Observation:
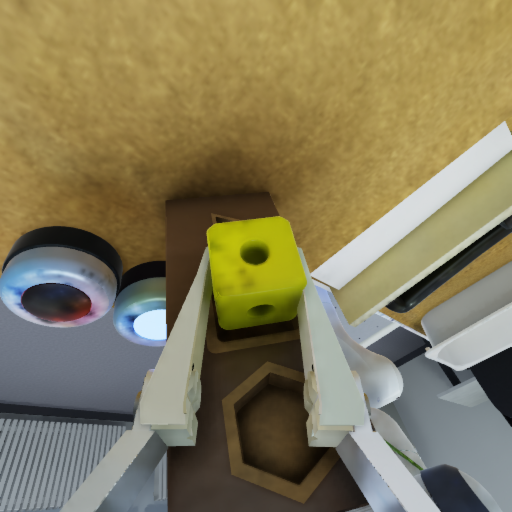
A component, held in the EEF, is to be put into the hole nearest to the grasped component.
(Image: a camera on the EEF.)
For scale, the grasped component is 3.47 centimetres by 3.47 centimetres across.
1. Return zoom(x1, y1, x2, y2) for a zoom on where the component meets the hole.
zoom(170, 190, 340, 360)
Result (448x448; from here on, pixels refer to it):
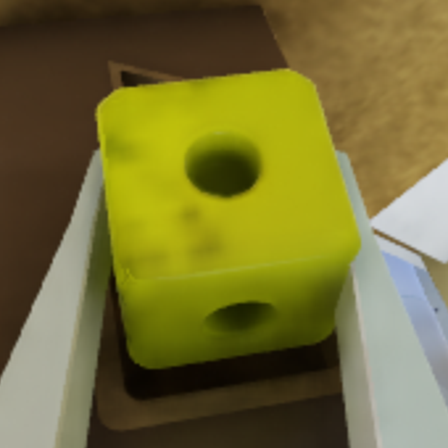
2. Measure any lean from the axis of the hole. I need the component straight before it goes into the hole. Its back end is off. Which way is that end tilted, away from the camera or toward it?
Toward the camera.
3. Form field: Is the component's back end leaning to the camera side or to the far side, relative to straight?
The back end leans 13° to the camera side.
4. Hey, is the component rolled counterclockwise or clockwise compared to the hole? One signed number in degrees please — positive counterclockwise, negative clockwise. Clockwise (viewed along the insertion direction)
-1
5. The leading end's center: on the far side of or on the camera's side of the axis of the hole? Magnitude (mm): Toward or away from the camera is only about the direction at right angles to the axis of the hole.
0.3 mm to the far side
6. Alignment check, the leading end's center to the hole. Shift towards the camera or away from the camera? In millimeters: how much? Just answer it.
0.3 mm towards
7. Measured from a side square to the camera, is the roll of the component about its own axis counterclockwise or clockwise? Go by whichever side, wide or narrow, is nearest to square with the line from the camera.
Counterclockwise
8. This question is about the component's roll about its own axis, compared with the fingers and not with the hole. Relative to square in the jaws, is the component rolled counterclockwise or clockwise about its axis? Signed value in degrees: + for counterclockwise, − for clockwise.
10
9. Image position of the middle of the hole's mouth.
(216, 295)
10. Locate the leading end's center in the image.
(217, 270)
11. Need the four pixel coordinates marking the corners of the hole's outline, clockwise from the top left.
(102, 233), (289, 208), (347, 366), (126, 403)
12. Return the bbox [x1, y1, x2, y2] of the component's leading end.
[113, 179, 332, 375]
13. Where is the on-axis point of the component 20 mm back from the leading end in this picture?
(220, 213)
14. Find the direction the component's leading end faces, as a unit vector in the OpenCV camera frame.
[-0.03, 0.55, 0.83]
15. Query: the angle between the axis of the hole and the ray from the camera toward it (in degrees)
38
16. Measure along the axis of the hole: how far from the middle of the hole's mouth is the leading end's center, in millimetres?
6.9 mm
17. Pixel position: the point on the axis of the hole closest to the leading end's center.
(217, 271)
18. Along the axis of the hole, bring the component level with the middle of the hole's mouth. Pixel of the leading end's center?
(216, 294)
